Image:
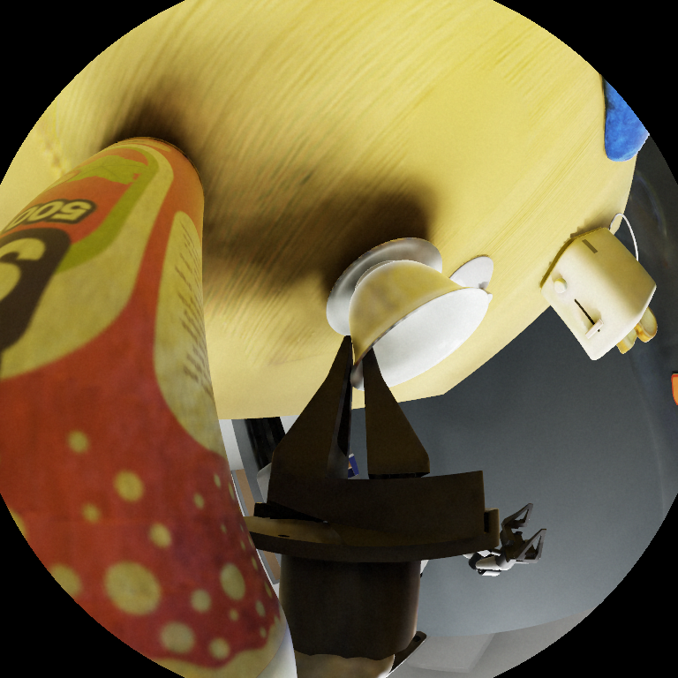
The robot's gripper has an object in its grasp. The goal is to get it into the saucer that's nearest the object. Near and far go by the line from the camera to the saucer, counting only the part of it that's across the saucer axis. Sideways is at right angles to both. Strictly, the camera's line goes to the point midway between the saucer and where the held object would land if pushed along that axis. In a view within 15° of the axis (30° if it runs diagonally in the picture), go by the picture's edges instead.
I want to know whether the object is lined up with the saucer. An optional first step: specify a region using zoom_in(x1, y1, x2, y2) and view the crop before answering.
zoom_in(240, 110, 520, 390)
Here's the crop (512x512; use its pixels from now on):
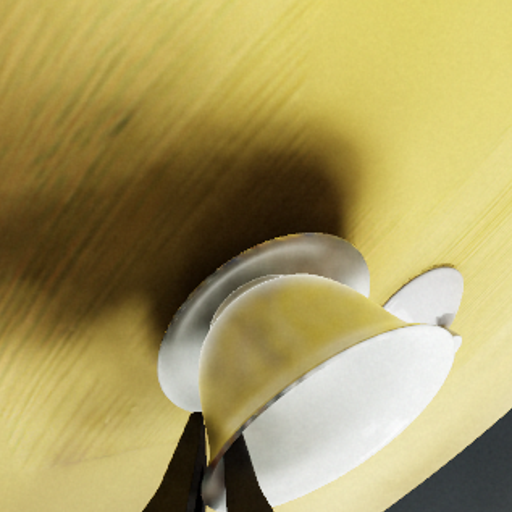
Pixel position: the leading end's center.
[256, 315]
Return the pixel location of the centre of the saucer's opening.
[273, 336]
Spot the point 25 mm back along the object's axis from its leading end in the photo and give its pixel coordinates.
[293, 367]
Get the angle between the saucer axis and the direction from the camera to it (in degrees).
56
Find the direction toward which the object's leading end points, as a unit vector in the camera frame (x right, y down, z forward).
[-0.38, -0.78, 0.50]
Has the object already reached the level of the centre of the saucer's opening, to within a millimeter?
yes
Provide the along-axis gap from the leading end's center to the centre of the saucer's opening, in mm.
0
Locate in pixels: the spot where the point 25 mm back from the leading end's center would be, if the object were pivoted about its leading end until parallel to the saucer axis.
[293, 366]
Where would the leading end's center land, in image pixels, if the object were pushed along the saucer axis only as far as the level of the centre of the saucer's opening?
[256, 314]
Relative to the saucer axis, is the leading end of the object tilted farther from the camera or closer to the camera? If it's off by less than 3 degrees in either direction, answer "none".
none
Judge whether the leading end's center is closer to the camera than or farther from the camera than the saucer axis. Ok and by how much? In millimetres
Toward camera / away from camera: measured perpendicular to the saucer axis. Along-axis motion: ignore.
17 mm closer
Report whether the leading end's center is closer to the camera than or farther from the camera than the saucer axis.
closer
